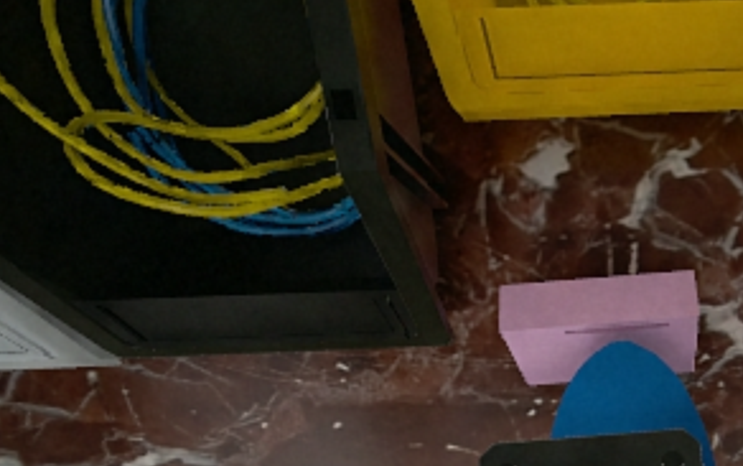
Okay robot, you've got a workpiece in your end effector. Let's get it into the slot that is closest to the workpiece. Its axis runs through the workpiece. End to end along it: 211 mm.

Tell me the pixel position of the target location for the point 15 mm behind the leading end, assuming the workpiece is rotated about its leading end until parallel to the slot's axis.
(623, 380)
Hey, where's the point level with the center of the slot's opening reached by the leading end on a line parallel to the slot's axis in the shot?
(619, 329)
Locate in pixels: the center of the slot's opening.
(617, 329)
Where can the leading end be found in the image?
(620, 341)
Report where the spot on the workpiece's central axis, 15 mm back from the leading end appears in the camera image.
(623, 385)
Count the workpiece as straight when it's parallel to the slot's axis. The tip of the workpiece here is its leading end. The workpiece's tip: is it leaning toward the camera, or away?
toward
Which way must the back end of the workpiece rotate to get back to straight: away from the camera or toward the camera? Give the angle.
Toward the camera, 19°
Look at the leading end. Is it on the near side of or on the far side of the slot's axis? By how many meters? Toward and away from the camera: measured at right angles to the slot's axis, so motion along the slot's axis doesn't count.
0.0002 m to the far side
